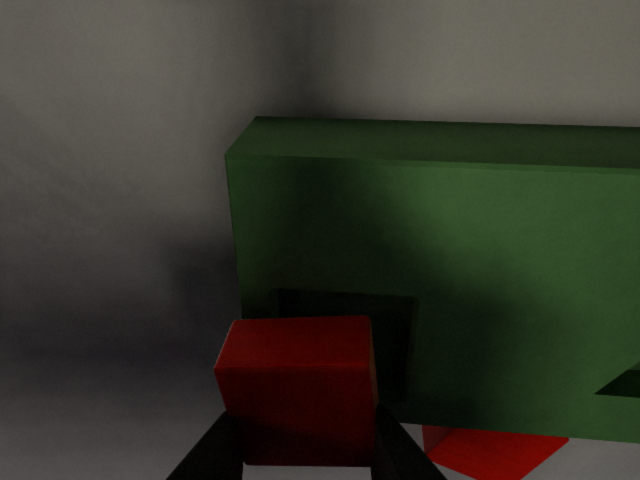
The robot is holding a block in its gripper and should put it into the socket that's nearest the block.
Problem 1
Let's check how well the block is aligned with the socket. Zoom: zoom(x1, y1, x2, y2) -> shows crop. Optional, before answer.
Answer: zoom(130, 110, 500, 480)
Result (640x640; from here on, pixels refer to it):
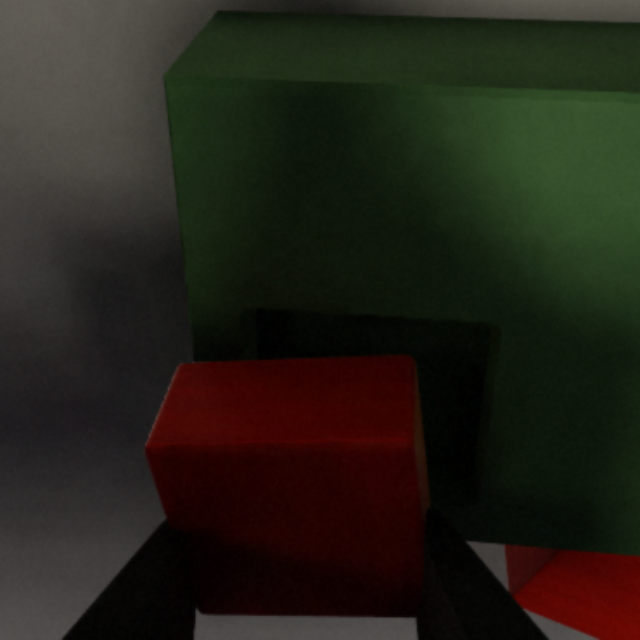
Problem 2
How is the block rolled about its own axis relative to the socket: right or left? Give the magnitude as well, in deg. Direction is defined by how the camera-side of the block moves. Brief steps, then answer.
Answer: Across its leading end, its midline runs from [200, 447] to [424, 442]
Matched to the socket, that would run from [198, 436] to [424, 454]
So it's rolled about 8° left
Answer: Left, 8°
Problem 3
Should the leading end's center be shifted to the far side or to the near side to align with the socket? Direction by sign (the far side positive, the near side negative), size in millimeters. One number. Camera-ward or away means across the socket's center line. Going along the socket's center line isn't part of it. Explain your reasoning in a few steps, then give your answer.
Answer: Leading end at [310, 445], socket at [366, 413]
Gap along the axis ≈ 4.1 mm
Pushed straight in, it lands at [313, 424]
Its miss has a component of 17.8 px to the far side
Scale that way ≈ 5.23 px/mm
Offset = 17.8 / 5.23 = 3.4 mm
Answer: -3.4
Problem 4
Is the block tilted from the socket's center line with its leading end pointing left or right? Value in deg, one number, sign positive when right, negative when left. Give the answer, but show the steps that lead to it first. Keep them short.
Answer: Leading end at [310, 445]
10 mm back along its center line: [300, 503]
If it were straight, that would be at [300, 502]
The difference has a component of 0.0 px left
At about 7.82 px/mm, that's 0.0 / 7.82 = 0.0 mm
Its back end leans asin(0.0 / 10) = 0° that way
Answer: 0
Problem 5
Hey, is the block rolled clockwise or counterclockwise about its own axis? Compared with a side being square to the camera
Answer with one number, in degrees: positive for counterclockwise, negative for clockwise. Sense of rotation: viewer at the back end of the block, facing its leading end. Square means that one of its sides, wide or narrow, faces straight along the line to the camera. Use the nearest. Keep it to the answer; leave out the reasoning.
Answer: +15
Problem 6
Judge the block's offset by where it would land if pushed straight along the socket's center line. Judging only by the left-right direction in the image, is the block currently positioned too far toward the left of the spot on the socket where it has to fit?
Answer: Yes
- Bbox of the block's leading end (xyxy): [175, 351, 432, 523]
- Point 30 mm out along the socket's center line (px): [349, 608]
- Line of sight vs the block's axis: 46°
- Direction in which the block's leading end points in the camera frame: [0.10, -0.50, 0.86]
